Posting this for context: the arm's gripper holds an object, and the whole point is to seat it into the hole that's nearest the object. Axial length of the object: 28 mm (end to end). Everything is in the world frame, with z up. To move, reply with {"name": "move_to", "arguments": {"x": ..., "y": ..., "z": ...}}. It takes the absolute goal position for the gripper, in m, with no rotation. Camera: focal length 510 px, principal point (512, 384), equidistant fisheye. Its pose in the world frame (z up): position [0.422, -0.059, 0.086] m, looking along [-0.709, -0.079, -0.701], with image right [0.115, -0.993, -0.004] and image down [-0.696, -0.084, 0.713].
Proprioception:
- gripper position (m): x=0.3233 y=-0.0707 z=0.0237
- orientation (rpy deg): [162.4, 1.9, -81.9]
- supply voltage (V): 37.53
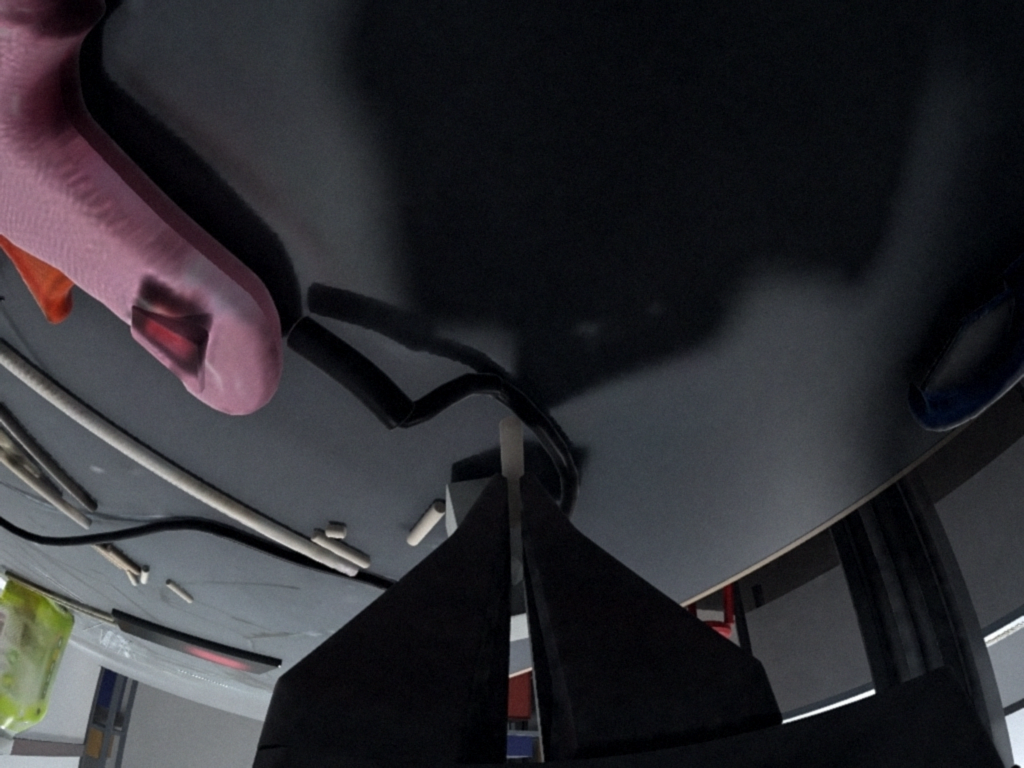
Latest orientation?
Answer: [162.4, 1.9, -81.9]
